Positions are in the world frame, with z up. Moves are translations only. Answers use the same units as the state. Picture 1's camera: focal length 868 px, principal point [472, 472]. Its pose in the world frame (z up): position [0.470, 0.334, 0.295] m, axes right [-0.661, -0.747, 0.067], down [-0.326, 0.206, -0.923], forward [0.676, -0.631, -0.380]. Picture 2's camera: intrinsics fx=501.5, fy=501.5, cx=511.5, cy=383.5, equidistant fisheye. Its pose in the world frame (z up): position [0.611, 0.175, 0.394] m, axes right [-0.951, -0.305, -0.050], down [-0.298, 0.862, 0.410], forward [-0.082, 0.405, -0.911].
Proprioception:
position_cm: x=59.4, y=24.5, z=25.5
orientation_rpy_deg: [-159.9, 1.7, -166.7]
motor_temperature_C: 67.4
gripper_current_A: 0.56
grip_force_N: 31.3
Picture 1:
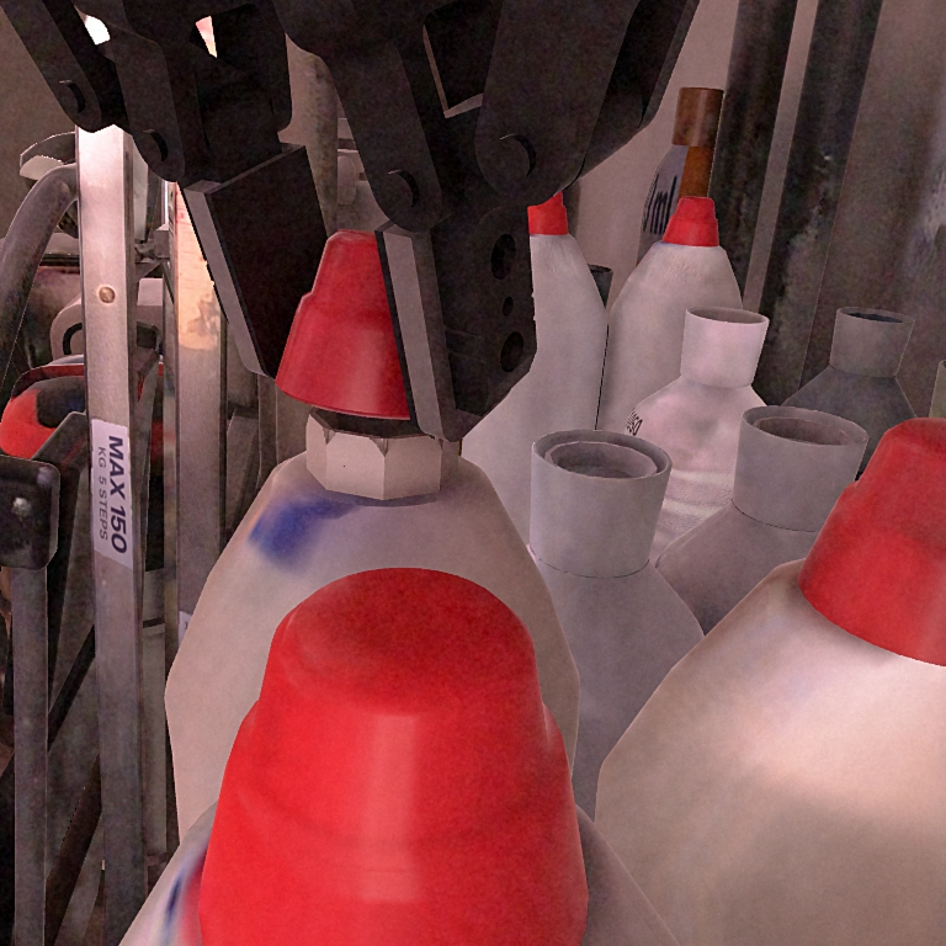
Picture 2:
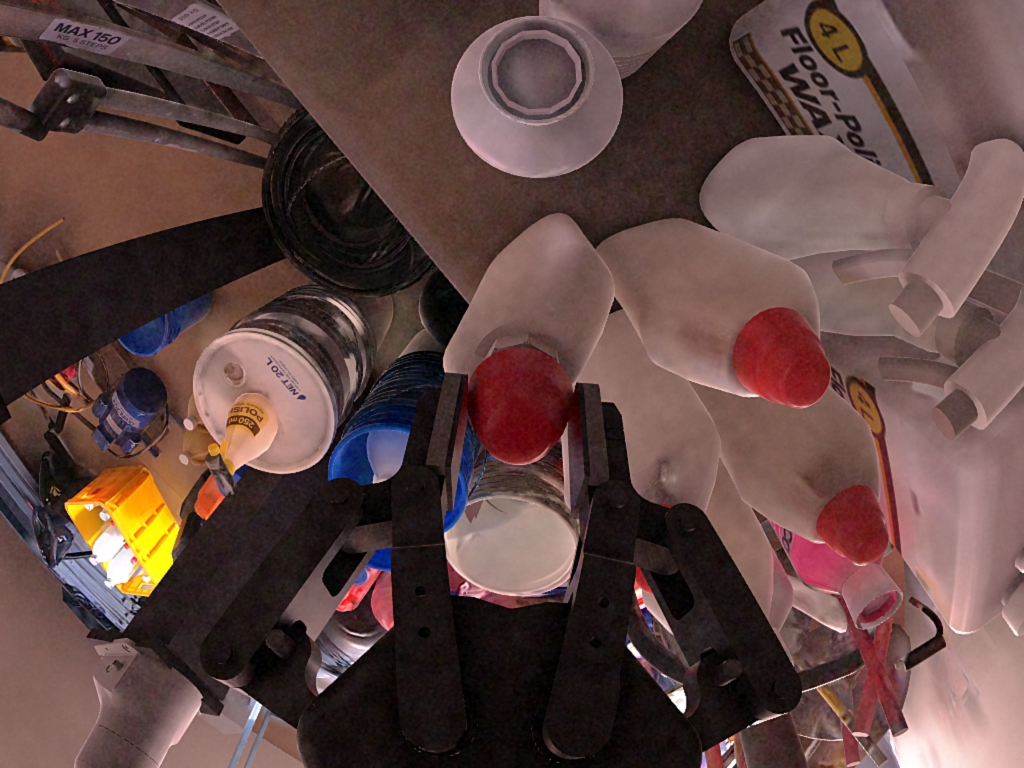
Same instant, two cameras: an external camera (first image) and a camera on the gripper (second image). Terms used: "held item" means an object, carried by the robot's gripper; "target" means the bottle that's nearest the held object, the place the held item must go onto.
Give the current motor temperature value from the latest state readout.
67.4 C
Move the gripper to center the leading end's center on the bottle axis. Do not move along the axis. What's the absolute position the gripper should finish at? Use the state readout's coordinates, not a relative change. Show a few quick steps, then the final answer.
Now at x=59.4, y=24.5, z=25.5
Move by x=0.1, y=-0.4, z=0.0
x: 59.4 + 0.1 = 59.5
y: 24.5 - 0.4 = 24.1
z: 25.5 + 0.0 = 25.5
Answer: x=59.5, y=24.1, z=25.5
